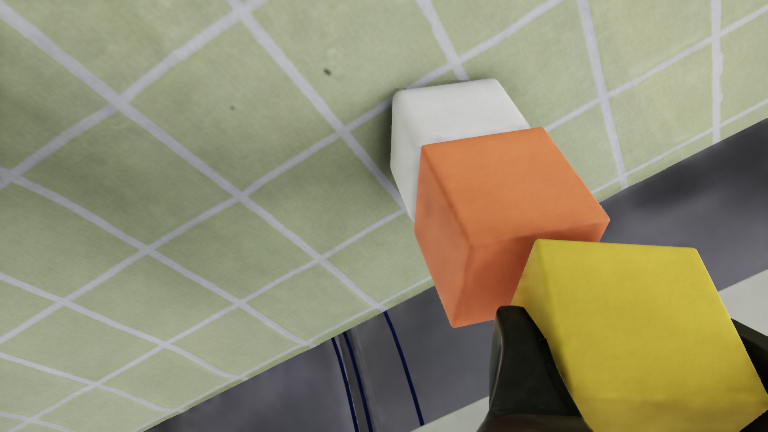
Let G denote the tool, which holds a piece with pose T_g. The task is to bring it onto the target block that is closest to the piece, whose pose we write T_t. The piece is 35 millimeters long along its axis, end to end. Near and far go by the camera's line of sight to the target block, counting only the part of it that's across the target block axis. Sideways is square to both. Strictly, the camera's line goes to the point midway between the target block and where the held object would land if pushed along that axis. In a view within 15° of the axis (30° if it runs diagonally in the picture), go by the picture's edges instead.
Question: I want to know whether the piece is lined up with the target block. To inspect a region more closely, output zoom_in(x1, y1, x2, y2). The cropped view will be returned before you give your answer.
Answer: zoom_in(348, 12, 768, 432)
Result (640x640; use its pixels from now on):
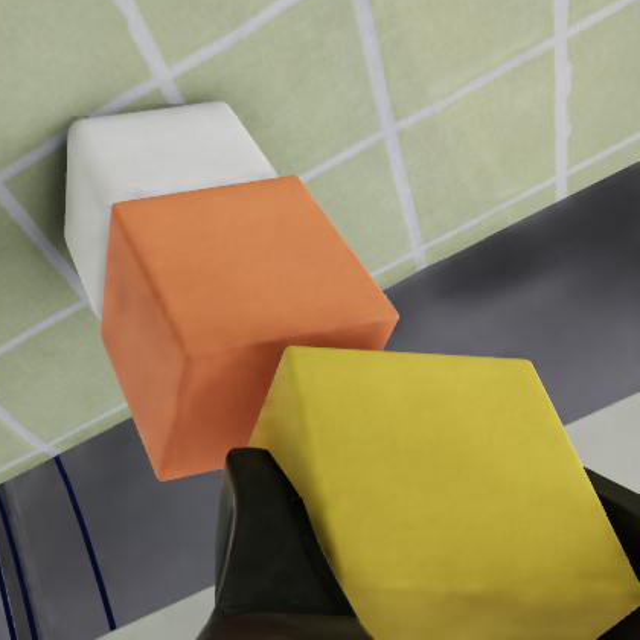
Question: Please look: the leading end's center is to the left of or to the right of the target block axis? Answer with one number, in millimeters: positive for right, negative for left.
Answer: +11.7
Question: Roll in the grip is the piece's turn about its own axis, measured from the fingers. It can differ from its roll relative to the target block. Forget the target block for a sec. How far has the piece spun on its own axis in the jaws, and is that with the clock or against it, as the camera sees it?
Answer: 3 degrees with the clock
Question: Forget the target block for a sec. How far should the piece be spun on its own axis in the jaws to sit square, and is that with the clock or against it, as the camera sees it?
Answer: 3 degrees against the clock
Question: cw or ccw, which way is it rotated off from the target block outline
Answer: cw
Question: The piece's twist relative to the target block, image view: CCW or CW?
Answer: CW
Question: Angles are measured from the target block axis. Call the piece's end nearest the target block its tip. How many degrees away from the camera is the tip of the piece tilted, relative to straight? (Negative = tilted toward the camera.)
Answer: 10°
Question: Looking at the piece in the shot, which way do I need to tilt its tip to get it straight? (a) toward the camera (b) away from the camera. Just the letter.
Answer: a
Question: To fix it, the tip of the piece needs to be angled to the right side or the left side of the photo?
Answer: It needs to be angled to the left side.
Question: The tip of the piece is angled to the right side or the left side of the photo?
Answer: It is angled to the right side.
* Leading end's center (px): (368, 421)
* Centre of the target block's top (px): (272, 406)
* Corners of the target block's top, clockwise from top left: (186, 357), (405, 315), (339, 445), (158, 485)
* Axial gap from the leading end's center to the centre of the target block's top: 9.3 mm
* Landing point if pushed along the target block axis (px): (339, 374)
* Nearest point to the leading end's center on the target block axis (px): (297, 454)
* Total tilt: 17 degrees
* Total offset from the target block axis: 11.7 mm
